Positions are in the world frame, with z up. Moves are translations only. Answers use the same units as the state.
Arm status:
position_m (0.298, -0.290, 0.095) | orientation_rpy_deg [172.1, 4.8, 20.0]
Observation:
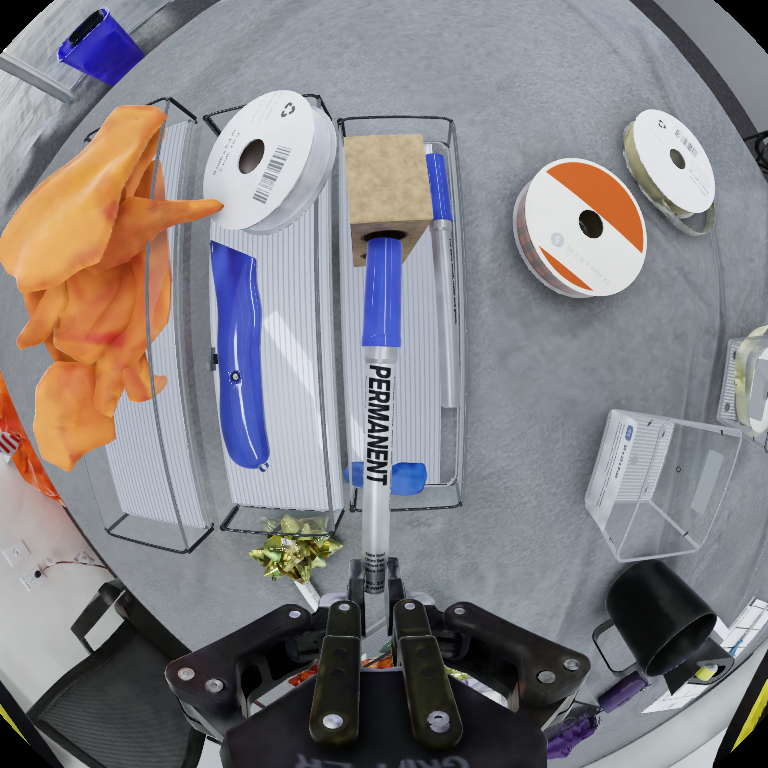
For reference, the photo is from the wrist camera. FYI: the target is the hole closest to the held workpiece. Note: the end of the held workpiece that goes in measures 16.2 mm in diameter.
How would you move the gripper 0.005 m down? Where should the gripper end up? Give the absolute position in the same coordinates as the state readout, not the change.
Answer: (0.298, -0.290, 0.090)
